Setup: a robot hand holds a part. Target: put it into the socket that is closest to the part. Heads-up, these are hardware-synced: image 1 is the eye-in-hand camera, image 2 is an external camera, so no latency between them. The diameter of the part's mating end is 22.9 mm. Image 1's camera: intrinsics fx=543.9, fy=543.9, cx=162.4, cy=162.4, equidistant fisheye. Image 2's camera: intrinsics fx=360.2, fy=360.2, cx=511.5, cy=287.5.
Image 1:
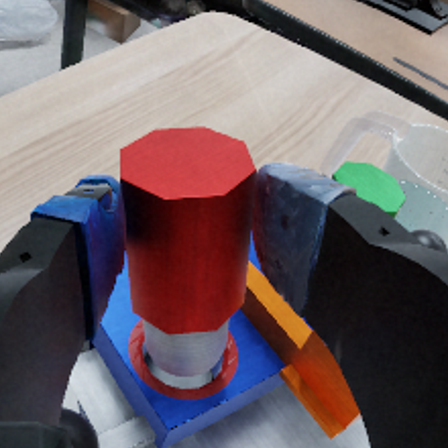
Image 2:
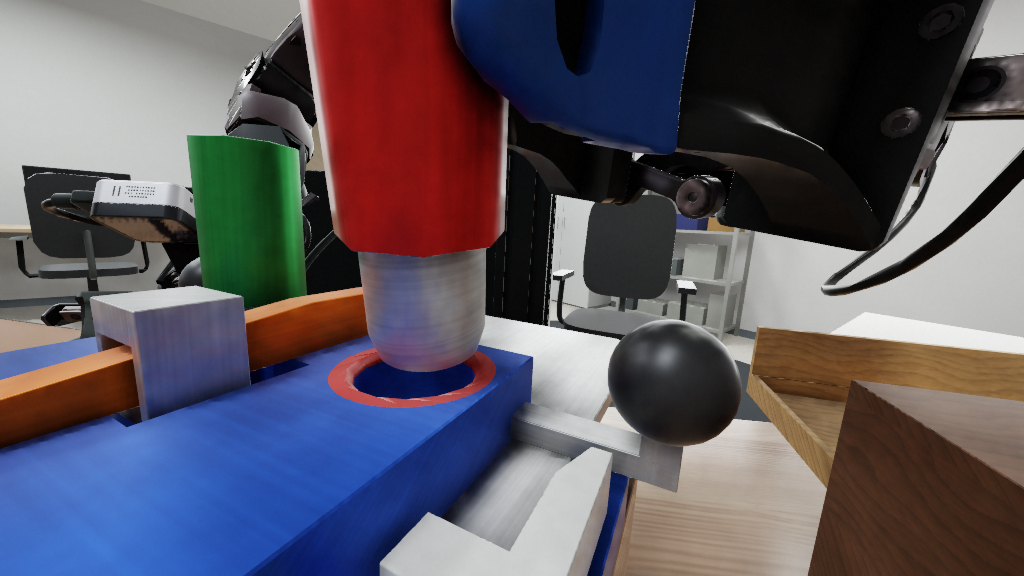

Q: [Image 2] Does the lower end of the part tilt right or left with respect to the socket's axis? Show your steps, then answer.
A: Lower end at (429, 344)
50 mm back along its center line: (414, 66)
If it were straight, that would be at (431, 84)
The difference has a component of 16.9 px left
At about 6.11 px/mm, that's 16.9 / 6.11 = 2.8 mm
Its rear end leans asin(2.8 / 50) = 3° that way, so its lower end points right
Answer: Right
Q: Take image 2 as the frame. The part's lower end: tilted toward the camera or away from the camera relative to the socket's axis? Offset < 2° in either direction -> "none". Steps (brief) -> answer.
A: If it were straight, the part would be seen about 71° from end-on
It's seen about 59° from end-on
Its rear end leans 71 - 59 = 12° toward the camera, so its lower end points away from the camera
Answer: Away
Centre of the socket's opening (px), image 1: (184, 350)
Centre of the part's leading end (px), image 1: (185, 348)
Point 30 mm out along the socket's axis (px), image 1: (205, 289)
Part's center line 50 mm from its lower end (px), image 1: (186, 209)
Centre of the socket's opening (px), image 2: (416, 367)
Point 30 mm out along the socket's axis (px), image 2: (416, 221)
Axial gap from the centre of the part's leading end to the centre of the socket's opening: 5.0 mm
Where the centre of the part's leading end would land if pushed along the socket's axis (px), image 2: (429, 366)
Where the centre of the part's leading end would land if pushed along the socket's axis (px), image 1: (182, 357)
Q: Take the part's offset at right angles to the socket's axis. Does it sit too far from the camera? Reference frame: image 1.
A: No.
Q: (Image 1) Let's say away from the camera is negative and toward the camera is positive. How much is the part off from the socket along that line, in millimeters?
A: +2.6 mm
